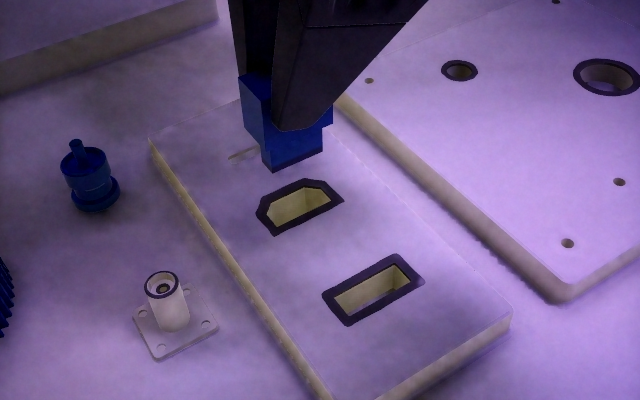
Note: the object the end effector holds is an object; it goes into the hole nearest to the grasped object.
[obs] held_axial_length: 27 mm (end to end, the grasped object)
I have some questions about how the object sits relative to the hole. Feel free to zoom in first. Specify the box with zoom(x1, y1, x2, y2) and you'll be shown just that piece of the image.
zoom(250, 110, 400, 260)
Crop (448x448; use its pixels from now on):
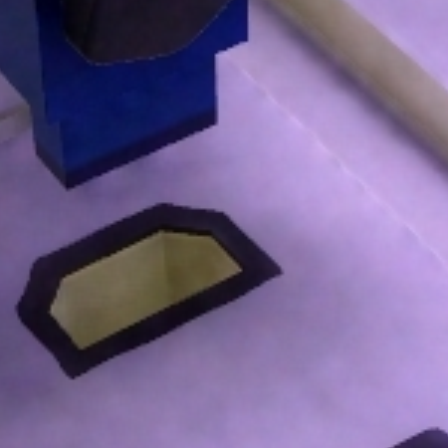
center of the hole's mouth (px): (138,277)
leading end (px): (121,132)
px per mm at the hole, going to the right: 10.4
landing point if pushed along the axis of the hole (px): (132,230)
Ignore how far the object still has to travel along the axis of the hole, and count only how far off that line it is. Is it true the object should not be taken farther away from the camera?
Yes
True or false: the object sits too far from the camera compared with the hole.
True
